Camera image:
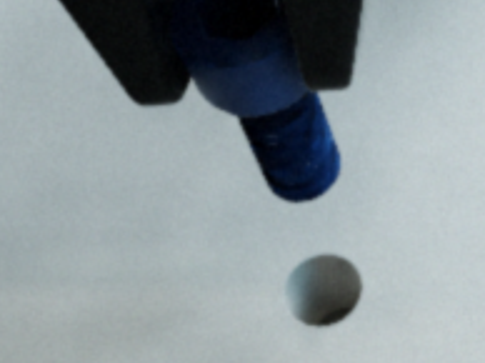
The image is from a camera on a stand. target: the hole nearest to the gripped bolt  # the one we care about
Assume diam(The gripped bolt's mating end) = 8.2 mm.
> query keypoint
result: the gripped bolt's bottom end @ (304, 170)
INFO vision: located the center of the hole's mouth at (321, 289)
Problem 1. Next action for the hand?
Shift the gripped bolt 3.8 mm left and 4.3 mm toward the camera. Then guide it straight in.

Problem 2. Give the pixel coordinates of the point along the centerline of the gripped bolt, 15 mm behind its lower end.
(273, 92)

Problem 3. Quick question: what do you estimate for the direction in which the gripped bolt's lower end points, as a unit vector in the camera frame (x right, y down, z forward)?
[0.26, 0.40, 0.88]

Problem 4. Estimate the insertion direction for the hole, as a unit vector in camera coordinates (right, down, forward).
[0.29, 0.42, 0.86]

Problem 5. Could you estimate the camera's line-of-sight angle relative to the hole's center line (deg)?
30

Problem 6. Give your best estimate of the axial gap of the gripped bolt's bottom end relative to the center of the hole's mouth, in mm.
17.1

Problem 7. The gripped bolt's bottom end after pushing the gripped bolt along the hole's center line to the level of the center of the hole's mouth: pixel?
(337, 246)
